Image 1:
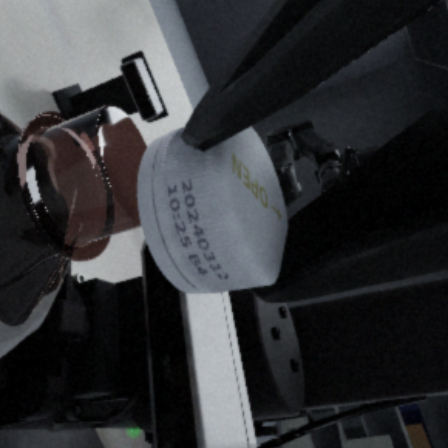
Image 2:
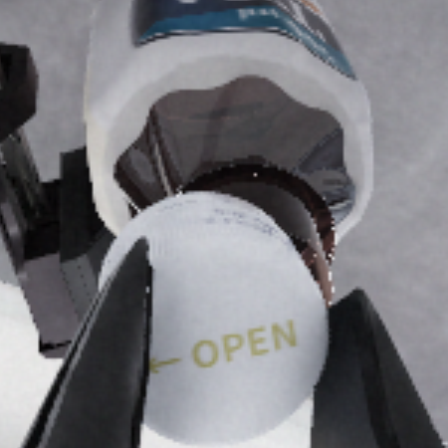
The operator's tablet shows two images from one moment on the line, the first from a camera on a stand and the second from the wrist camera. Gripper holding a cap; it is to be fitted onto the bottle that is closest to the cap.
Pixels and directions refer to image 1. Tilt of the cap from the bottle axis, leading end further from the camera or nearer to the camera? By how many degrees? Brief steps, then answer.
Leading end at [184, 211]
10 mm back along its center line: [232, 199]
If it were straight, that would be at [234, 195]
The difference has a component of 2.4 px nearer to the camera
At about 1.12 px/mm, that's 2.4 / 1.12 = 2.1 mm
Its tail end leans asin(2.1 / 10) = 12° that way, so its leading end points further from the camera
So: 12° further
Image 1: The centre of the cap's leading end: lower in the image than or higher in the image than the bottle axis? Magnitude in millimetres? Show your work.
Leading end at [184, 211], bottle at [131, 163]
Gap along the axis ≈ 7.0 mm
Pushed straight on, it lands at [152, 220]
Its miss has a component of 61.1 px toward the bottom of the picture
Scale that way ≈ 5.15 px/mm
Offset = 61.1 / 5.15 = 11.9 mm
So: 11.9 mm lower
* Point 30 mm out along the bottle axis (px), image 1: [281, 110]
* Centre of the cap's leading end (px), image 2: [198, 287]
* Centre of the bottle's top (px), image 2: [256, 294]
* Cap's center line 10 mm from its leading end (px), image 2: [212, 325]
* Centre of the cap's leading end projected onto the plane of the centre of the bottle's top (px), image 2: [195, 257]
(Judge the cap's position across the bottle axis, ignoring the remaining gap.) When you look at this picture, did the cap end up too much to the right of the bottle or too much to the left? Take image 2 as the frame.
left
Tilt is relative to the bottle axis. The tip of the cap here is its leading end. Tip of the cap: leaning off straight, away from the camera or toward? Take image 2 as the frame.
Away
